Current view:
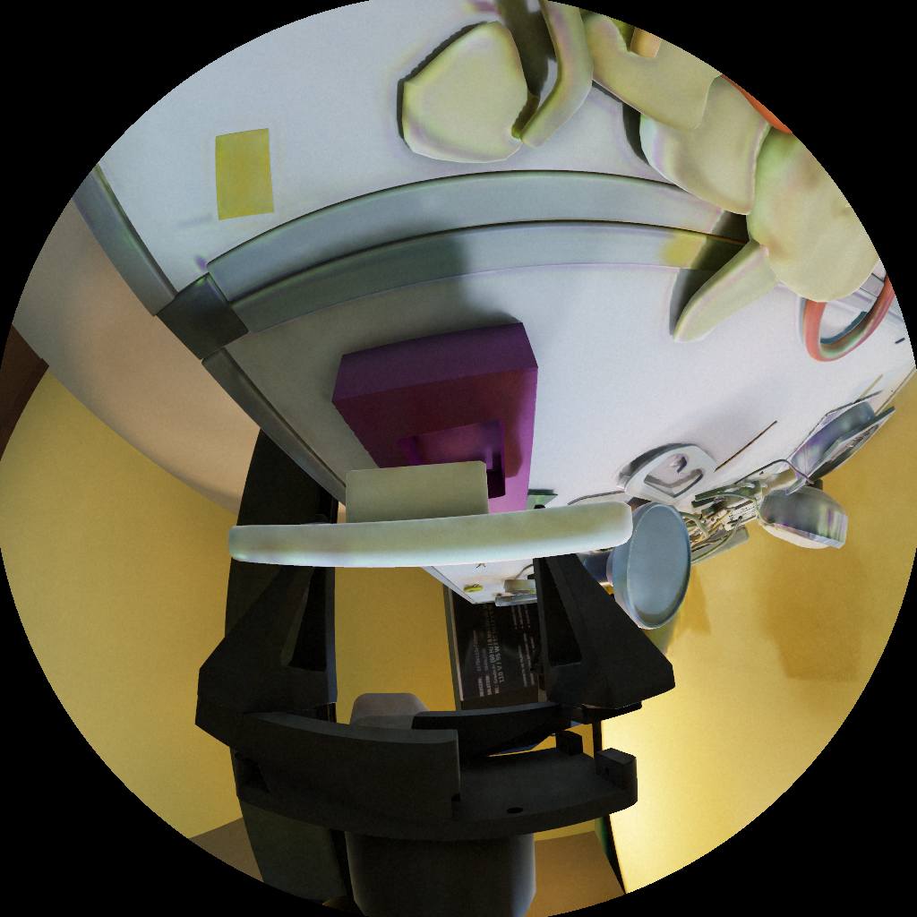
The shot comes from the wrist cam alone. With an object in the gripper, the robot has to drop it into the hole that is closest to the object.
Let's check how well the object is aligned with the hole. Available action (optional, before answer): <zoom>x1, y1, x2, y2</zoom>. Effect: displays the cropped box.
<zoom>170, 190, 660, 680</zoom>
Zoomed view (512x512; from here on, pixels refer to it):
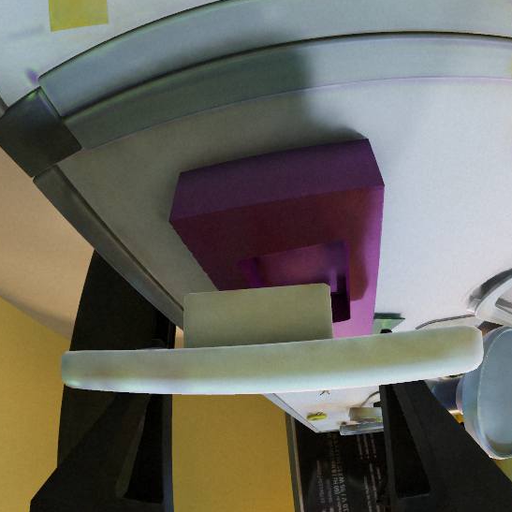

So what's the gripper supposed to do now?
Tilt the object's rear end 12 degrees toward the viewer, pivoting on its leading end. Turn it 7 degrees anticlockwise, as seen from its rear end. Shift the object 13 mm to the right and 21 mm away from the viewer. Then guide it straight in.
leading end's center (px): (267, 312)
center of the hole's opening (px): (304, 296)
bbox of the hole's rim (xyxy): [241, 239, 350, 331]
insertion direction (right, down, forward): [-0.07, -0.86, 0.51]
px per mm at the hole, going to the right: 2.6
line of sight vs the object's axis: 77 degrees
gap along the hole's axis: 16 mm
